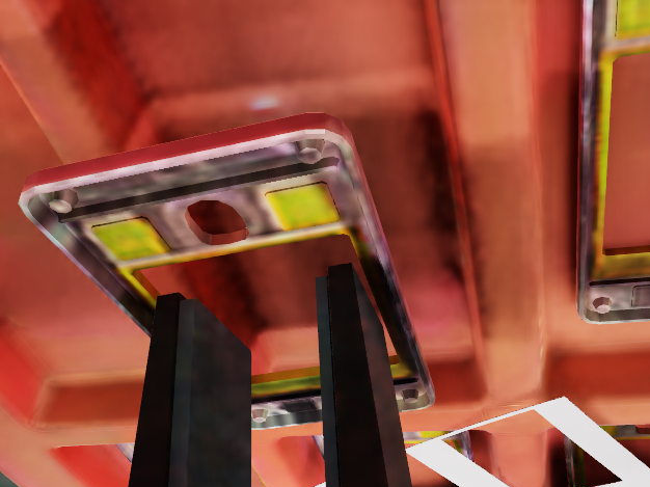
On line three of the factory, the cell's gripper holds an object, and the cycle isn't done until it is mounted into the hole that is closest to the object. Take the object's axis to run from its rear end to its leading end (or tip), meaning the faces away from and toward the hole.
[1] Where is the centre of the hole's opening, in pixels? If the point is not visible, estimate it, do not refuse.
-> (310, 242)
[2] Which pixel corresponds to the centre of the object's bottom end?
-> (277, 307)
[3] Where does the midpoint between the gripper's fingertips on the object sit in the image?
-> (278, 317)
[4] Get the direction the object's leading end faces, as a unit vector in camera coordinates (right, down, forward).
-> [-0.03, -0.81, 0.59]
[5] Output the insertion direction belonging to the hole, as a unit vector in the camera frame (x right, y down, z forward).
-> [0.11, -0.70, 0.70]
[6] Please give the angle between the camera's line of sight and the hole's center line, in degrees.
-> 45 deg
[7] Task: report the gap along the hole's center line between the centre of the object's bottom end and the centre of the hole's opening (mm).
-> 16.0 mm
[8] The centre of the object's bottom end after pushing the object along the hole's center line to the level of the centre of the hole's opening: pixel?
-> (290, 249)
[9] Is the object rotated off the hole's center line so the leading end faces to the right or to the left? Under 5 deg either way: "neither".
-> Left
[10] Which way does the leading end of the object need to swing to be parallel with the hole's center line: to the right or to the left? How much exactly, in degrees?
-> Right, 9 deg
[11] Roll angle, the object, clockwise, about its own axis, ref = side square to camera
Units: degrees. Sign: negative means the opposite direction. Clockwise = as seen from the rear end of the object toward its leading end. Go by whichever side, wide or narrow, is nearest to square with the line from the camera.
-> -19
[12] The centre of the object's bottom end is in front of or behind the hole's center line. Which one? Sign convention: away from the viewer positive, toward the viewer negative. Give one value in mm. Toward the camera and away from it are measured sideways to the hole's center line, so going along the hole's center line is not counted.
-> +3.2
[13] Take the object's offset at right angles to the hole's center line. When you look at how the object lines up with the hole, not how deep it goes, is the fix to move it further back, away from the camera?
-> No
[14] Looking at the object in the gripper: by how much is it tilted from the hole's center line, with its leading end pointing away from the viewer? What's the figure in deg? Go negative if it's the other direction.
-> -8
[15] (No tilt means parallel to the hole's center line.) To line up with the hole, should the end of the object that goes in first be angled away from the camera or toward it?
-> away
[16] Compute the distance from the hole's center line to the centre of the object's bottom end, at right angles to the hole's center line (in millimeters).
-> 5.0 mm
